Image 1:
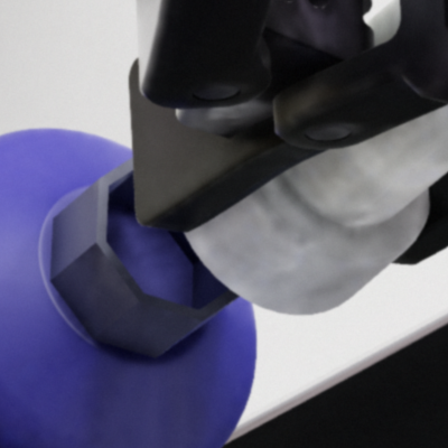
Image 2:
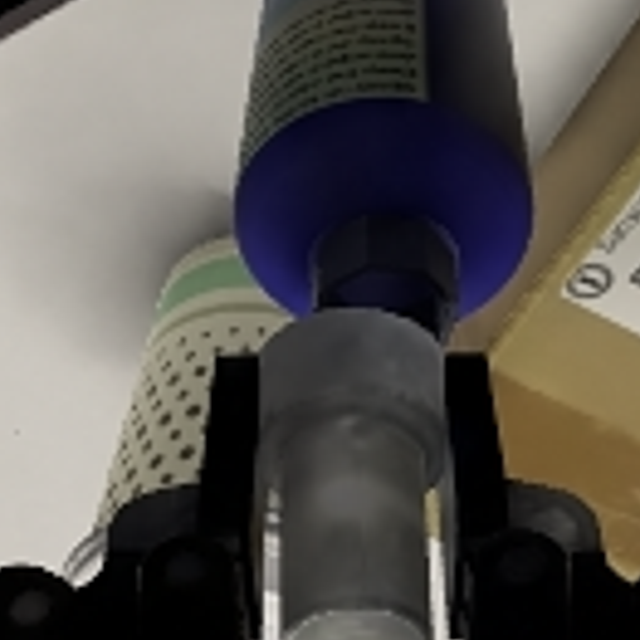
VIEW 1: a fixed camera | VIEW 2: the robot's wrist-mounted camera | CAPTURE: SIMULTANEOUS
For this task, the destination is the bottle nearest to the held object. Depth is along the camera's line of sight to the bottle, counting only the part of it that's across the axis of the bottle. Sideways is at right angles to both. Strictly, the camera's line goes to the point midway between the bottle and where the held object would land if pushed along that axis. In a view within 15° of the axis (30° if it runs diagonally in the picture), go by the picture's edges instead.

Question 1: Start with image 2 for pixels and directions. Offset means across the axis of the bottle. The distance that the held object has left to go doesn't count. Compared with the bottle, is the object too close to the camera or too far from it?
Too close

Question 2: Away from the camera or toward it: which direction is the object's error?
Toward the camera.

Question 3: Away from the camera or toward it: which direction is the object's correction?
Away from the camera.

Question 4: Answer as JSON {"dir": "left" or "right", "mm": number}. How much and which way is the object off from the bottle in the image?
{"dir": "left", "mm": 5.1}

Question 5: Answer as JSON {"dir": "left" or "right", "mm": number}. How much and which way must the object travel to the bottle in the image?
{"dir": "right", "mm": 5.1}

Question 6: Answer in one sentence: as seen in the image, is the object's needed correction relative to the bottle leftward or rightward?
Its needed correction is rightward.
